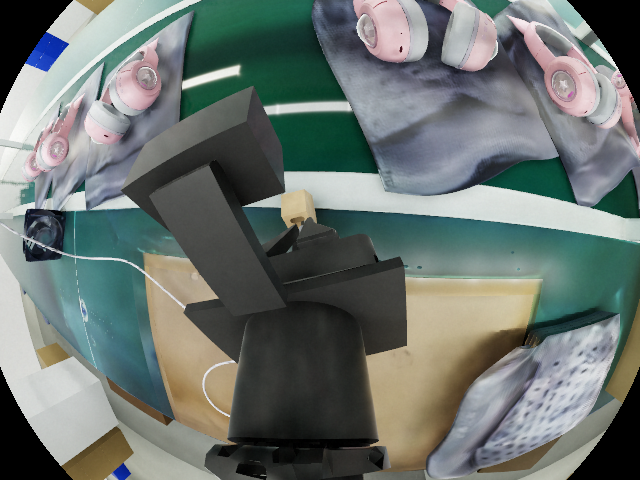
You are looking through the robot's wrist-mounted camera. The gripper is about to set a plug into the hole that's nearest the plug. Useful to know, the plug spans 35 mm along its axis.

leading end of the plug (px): (305, 221)
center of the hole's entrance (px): (297, 219)
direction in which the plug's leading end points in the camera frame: [-0.11, -0.76, 0.64]
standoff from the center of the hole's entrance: 5 mm
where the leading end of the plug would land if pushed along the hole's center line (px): (305, 217)
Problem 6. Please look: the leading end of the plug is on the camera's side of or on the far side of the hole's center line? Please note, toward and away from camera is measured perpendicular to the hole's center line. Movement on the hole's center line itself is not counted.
camera's side
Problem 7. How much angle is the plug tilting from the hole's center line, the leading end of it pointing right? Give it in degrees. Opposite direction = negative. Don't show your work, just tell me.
0
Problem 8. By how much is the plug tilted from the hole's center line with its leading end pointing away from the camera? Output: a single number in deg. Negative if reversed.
7
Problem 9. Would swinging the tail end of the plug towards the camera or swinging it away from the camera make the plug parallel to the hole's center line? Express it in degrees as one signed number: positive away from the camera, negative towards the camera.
7
